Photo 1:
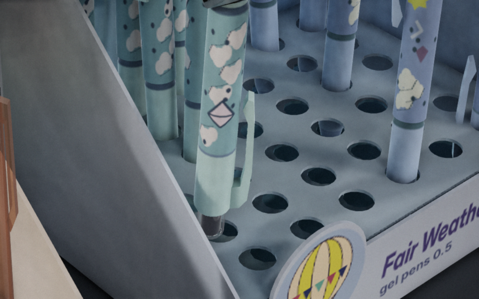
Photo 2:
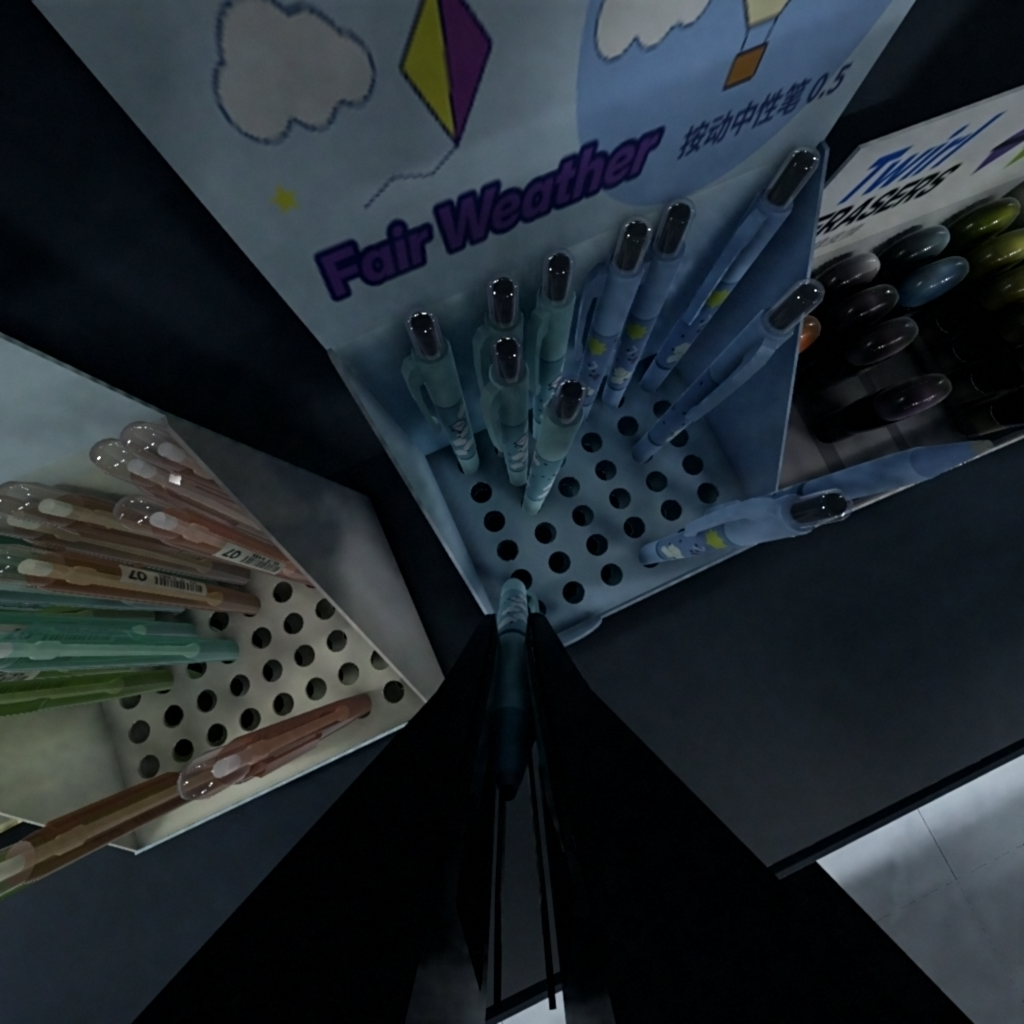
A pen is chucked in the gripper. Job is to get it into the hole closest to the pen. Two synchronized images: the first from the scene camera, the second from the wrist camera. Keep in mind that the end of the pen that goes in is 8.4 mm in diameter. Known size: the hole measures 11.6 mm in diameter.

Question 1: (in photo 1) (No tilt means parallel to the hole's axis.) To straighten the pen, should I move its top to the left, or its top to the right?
Top to the left
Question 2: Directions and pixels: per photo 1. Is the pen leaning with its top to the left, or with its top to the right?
Top to the right
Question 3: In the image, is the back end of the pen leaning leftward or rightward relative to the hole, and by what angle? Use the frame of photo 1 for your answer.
Rightward, 2°
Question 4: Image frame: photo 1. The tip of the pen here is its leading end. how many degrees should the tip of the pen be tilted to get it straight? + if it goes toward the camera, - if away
+6°
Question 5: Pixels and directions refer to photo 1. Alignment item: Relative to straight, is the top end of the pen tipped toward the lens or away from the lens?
The top end is tipped 6° toward the lens.
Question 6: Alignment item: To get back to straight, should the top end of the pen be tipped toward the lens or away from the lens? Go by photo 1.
The top end should be tipped 6° away from the lens.
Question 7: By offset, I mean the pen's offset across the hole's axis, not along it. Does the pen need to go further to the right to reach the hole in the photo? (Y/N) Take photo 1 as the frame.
Y
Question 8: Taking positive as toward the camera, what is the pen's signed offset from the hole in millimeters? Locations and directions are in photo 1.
+3 mm
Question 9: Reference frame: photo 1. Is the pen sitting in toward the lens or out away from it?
in
